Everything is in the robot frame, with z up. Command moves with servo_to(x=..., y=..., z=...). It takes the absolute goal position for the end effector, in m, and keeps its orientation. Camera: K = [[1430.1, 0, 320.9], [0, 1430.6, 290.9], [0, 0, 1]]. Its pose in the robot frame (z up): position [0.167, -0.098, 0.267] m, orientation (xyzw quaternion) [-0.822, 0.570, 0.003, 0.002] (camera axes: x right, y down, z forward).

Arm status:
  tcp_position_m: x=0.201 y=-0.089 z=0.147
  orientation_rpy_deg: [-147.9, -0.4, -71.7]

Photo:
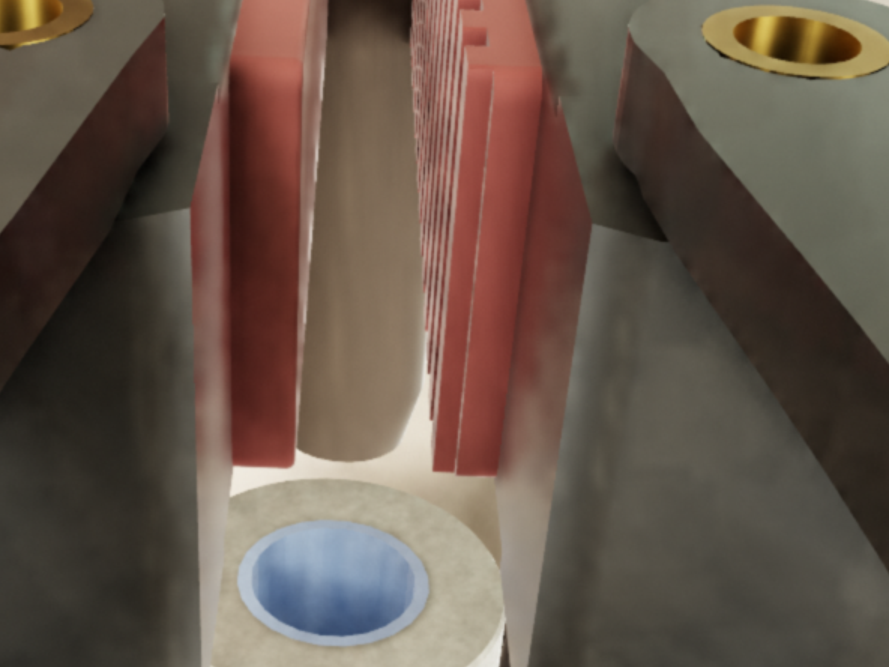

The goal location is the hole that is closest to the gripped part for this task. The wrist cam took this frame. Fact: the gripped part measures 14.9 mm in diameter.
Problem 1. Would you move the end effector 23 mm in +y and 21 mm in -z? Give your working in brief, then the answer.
Now at x=0.201 y=-0.089 z=0.147
Move by x=0.000 y=0.023 z=-0.021
x: 0.201 + 0.000 = 0.201
y: -0.089 + 0.023 = -0.066
z: 0.147 - 0.021 = 0.126
Answer: servo_to(x=0.201, y=-0.066, z=0.126)
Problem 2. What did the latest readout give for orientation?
[-147.9, -0.4, -71.7]
